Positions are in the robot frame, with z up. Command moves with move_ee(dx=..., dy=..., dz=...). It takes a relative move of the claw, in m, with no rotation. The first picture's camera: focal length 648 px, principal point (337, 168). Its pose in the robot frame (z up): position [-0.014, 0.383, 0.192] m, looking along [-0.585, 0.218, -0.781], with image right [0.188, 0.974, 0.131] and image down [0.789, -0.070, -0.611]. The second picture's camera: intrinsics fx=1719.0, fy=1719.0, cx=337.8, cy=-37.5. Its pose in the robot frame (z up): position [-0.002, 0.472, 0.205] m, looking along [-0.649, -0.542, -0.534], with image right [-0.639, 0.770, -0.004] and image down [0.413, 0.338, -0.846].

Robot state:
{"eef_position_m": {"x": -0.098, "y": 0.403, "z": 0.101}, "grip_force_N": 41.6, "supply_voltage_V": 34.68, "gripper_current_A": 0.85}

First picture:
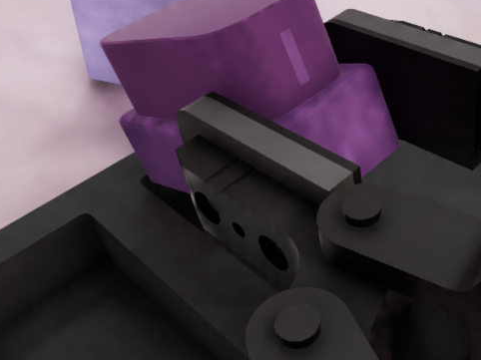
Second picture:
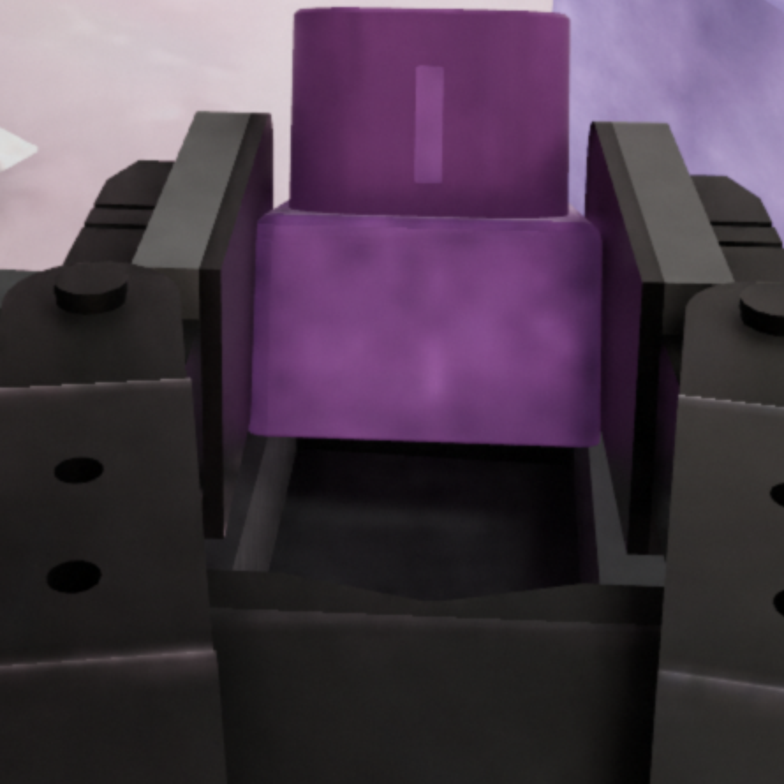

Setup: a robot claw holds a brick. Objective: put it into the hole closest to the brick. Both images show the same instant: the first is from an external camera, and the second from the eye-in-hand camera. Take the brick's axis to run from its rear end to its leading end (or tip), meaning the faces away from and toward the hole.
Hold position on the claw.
move_ee(dx=0.000, dy=0.000, dz=0.000)
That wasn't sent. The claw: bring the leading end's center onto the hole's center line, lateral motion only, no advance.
move_ee(dx=0.001, dy=0.000, dz=0.000)
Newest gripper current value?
0.85 A
